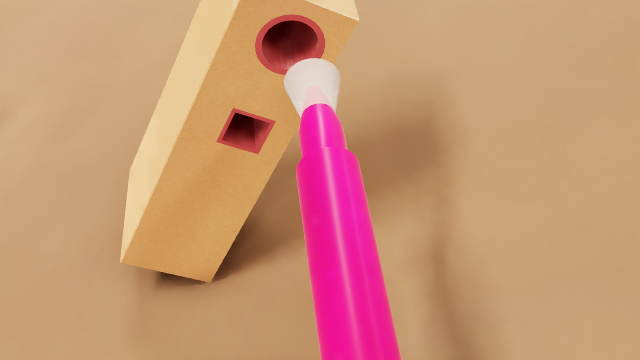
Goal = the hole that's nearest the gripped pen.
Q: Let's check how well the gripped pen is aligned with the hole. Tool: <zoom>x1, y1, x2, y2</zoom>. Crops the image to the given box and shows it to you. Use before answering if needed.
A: <zoom>180, 0, 490, 310</zoom>
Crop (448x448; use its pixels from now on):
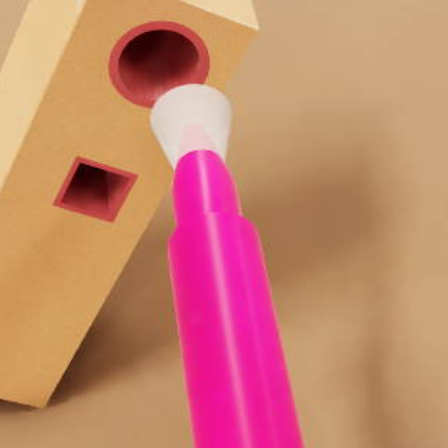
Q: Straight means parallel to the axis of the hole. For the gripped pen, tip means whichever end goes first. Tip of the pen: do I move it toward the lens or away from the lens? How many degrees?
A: Away from the lens, 4°
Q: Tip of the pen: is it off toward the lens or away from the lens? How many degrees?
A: Toward the lens, 4°
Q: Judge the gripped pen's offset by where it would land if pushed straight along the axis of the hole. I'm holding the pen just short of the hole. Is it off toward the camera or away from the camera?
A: It's off away from the camera.
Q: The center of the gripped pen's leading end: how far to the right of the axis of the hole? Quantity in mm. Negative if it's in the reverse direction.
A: 4.2
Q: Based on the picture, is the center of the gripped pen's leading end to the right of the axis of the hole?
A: Yes
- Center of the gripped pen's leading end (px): (189, 110)
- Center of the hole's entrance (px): (159, 66)
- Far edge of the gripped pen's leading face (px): (194, 139)
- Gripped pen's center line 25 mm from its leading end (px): (206, 203)
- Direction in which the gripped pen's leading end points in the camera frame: [-0.12, -0.72, 0.69]
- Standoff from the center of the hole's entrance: 13.7 mm
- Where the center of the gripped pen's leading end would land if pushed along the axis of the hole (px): (182, 70)
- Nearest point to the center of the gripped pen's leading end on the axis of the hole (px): (165, 106)
